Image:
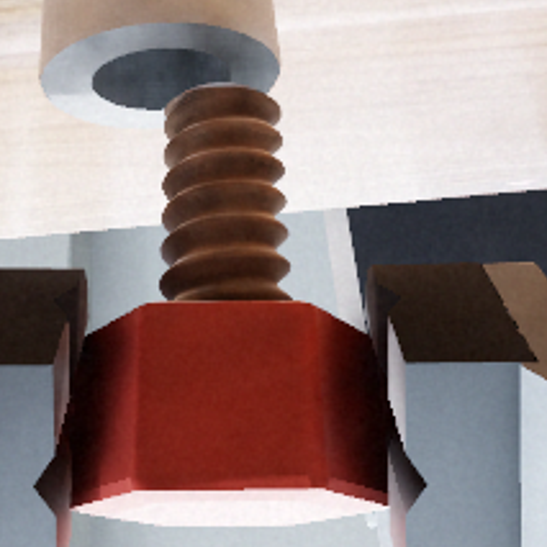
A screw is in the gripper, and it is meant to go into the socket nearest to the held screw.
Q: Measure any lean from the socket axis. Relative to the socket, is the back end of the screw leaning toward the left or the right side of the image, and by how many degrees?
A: Toward the left side, 4 degrees
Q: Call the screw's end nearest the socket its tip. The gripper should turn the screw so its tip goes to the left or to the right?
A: So the tip goes to the left.
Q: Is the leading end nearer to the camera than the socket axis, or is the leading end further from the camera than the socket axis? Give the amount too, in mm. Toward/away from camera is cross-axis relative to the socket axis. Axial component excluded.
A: Further, 0.3 mm
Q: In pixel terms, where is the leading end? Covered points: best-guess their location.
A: (222, 104)
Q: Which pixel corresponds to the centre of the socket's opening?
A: (161, 80)
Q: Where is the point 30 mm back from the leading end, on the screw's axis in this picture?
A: (227, 448)
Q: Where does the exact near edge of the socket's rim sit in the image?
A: (157, 48)
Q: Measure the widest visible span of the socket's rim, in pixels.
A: 140 px
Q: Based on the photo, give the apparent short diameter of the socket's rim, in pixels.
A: 62 px
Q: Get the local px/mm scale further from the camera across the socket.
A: 4.2
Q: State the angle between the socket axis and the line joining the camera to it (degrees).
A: 65°
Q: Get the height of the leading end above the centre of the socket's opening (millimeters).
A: 3.0 mm
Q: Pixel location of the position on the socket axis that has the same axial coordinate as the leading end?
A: (162, 107)
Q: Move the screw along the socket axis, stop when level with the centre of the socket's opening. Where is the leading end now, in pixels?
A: (220, 77)
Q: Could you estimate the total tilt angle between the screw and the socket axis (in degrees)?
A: 4°
